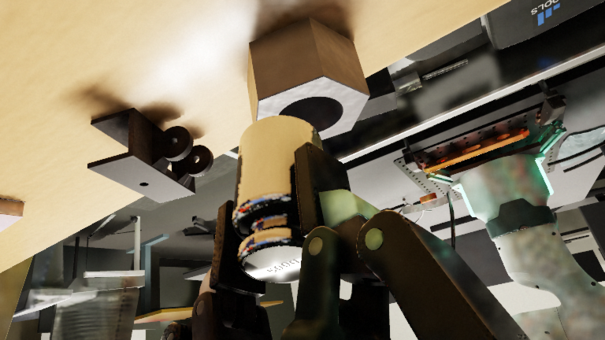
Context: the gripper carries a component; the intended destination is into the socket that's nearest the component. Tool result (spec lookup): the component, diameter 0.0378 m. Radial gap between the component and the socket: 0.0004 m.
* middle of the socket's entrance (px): (310, 117)
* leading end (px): (280, 145)
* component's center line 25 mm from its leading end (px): (281, 188)
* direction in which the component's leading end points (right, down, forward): [-0.05, -0.75, 0.66]
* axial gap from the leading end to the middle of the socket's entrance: 30.0 mm
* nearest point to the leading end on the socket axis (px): (320, 164)
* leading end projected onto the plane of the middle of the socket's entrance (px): (271, 93)

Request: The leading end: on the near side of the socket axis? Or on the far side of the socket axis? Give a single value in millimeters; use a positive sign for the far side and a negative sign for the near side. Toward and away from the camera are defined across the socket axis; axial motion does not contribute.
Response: -28.8

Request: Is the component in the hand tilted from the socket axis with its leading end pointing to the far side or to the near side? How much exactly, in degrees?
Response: 18 degrees to the far side

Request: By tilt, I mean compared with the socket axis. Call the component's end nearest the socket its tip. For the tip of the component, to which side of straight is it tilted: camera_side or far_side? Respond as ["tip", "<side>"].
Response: ["tip", "far_side"]

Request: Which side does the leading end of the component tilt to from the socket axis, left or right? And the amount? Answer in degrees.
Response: 5 degrees right

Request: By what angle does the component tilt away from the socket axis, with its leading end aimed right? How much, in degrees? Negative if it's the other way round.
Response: 5
